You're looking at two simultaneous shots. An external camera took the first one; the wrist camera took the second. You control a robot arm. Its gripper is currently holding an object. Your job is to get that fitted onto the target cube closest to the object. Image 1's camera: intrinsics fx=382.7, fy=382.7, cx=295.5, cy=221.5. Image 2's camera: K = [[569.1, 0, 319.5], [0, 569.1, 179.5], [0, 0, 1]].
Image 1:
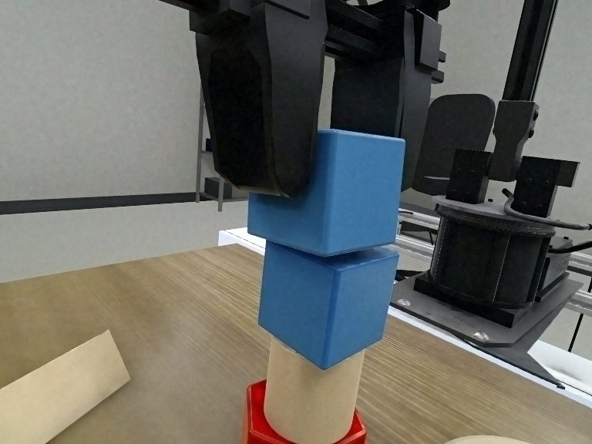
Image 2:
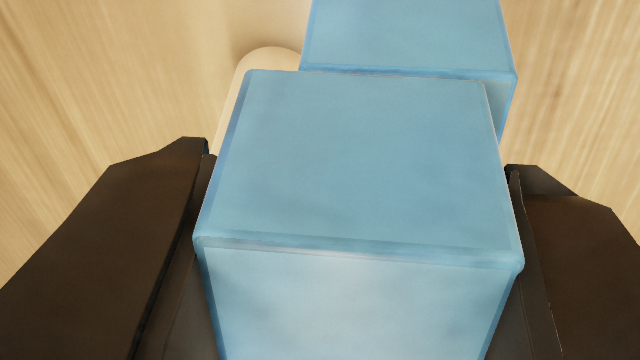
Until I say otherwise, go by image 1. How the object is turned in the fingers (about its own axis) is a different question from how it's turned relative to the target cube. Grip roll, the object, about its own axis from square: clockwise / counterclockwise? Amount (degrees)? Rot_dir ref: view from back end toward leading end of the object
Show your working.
Across its leading end, its midline runs from (285, 229) to (364, 250)
Square in the fingers, that would run from (285, 229) to (364, 250)
So it's rolled about 0°
Final answer: 0°
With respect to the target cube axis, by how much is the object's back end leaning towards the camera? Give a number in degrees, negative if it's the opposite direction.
-4
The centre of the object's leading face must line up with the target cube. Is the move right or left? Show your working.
Leading end at (320, 239), target cube at (332, 245)
Gap along the axis ≈ 2.6 mm
Pushed straight on, it lands at (319, 248)
Its miss has a component of 12.5 px left
Scale that way ≈ 3.5 px/mm
Offset = 12.5 / 3.5 = 3.6 mm
Final answer: right
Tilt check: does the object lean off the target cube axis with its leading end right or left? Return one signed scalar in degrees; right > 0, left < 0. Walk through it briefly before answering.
Leading end at (320, 239)
20 mm back along its center line: (325, 167)
If it were straight, that would be at (329, 167)
The difference has a component of 4.5 px left
At about 3.72 px/mm, that's 4.5 / 3.72 = 1.2 mm
Its back end leans asin(1.2 / 20) = 3° that way, so its leading end points right
Final answer: 3
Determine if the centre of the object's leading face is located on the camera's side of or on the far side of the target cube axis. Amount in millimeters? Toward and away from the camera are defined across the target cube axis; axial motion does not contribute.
camera's side, 4.6 mm
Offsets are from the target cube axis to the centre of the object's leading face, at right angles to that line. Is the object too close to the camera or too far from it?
Too close
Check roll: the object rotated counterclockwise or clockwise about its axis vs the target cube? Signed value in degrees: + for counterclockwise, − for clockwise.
-1
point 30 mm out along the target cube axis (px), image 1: (346, 140)
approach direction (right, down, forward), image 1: [-0.11, 0.96, 0.24]
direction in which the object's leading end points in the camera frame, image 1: [-0.06, 0.98, 0.16]
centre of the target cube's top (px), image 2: (398, 151)
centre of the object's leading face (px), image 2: (357, 164)
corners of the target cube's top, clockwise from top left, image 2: (295, 65), (523, 74), (480, 220), (305, 209)
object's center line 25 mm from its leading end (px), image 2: (349, 313)
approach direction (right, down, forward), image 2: [0.10, -0.74, 0.67]
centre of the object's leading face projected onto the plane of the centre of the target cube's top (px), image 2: (358, 151)
